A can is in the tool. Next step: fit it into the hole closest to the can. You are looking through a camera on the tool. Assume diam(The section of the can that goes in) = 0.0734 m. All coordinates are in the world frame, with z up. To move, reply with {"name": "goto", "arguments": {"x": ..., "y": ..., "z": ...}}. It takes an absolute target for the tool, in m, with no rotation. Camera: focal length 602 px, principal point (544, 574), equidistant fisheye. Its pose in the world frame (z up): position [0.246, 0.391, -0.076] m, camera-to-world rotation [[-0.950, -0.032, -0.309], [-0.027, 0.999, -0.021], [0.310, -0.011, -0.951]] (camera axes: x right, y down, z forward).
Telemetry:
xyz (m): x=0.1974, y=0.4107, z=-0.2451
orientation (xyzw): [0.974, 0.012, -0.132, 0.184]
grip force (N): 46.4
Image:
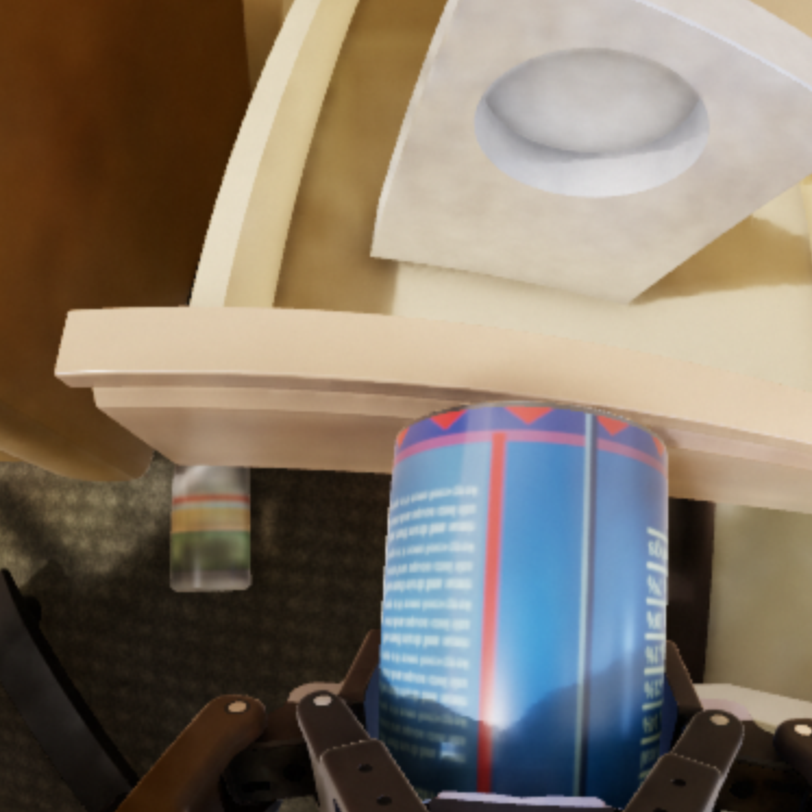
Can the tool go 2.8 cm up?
{"name": "goto", "arguments": {"x": 0.1974, "y": 0.4107, "z": -0.2171}}
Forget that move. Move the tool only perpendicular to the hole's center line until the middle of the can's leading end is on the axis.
{"name": "goto", "arguments": {"x": 0.1856, "y": 0.4107, "z": -0.2306}}
